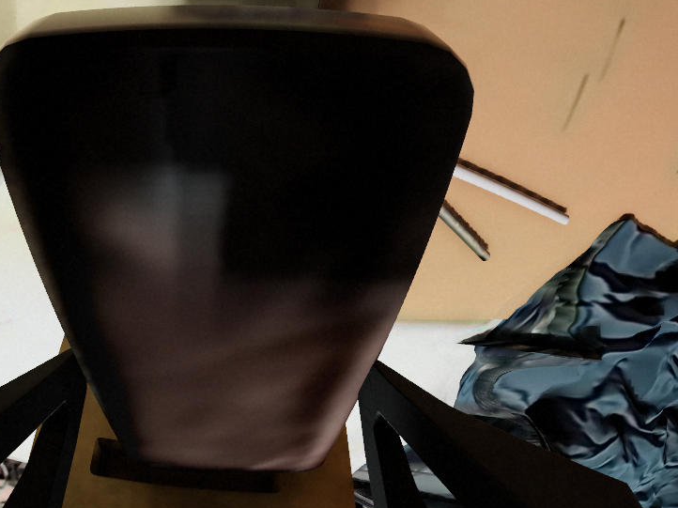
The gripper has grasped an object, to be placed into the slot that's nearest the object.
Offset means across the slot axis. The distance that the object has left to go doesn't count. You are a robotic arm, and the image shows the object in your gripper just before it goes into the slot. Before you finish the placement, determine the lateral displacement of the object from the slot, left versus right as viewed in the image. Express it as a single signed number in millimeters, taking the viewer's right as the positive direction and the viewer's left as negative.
+14.8 mm
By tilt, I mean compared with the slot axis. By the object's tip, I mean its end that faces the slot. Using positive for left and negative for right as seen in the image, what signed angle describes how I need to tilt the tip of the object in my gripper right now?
7°
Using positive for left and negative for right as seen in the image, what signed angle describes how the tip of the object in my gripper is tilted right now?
-7°
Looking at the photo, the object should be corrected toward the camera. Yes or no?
Yes
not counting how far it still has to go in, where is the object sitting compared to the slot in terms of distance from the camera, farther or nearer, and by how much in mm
farther, 6.6 mm
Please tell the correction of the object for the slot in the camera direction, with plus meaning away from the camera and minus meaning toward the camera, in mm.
-6.6 mm
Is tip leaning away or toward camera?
away
